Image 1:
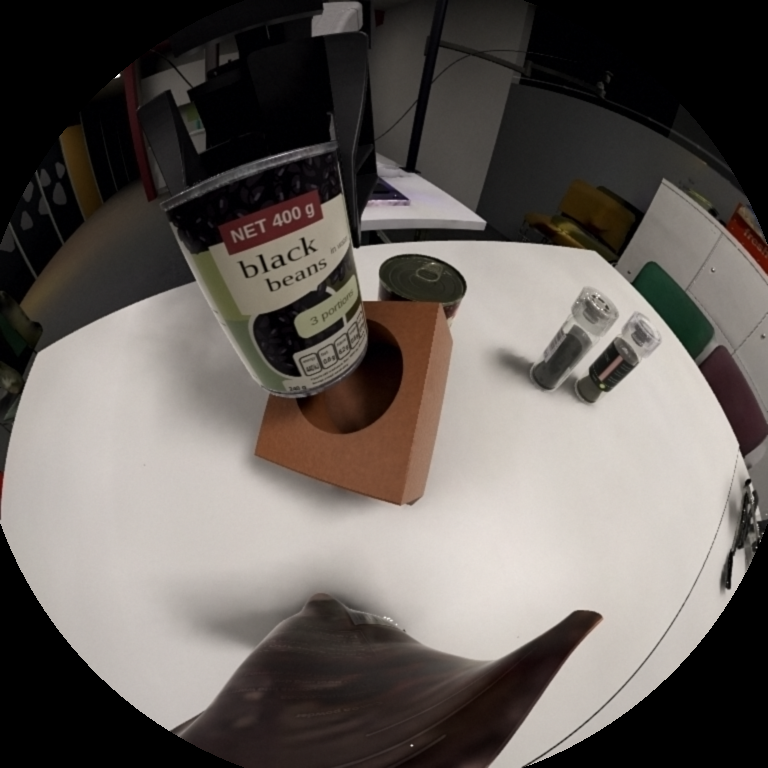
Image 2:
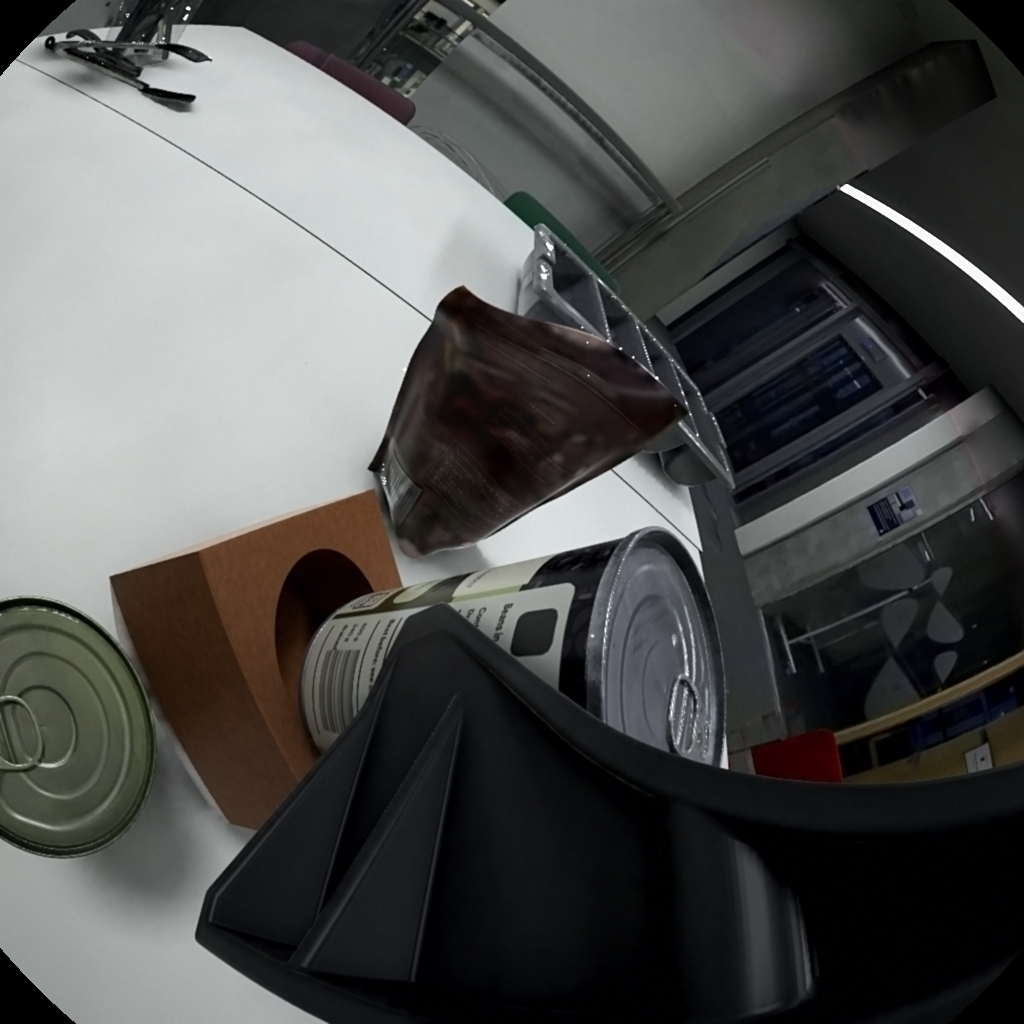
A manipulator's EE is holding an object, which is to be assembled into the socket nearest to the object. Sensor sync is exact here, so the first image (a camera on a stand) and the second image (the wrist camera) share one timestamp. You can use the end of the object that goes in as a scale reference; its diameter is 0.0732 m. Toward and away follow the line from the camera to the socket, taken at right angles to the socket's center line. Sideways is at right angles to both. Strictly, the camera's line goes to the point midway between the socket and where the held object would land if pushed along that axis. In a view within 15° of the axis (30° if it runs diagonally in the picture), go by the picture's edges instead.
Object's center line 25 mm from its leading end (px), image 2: (432,696)
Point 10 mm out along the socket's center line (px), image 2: (363,642)
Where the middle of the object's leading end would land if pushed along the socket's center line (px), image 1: (323,358)
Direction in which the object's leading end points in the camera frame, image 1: [0.10, 0.62, 0.78]
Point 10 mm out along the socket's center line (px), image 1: (335,367)
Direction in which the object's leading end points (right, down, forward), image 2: [-0.77, 0.24, 0.59]
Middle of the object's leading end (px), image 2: (387,692)
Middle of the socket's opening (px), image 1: (343,372)
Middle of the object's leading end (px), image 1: (308,348)
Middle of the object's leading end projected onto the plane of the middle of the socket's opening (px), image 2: (348,694)
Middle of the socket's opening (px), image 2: (341,645)
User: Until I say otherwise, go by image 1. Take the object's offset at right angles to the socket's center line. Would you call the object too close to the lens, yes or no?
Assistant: No
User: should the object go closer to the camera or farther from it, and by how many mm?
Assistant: closer to the camera, 19.2 mm
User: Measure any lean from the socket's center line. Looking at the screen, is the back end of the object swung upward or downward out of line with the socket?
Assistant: upward
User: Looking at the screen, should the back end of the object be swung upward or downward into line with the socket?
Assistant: downward
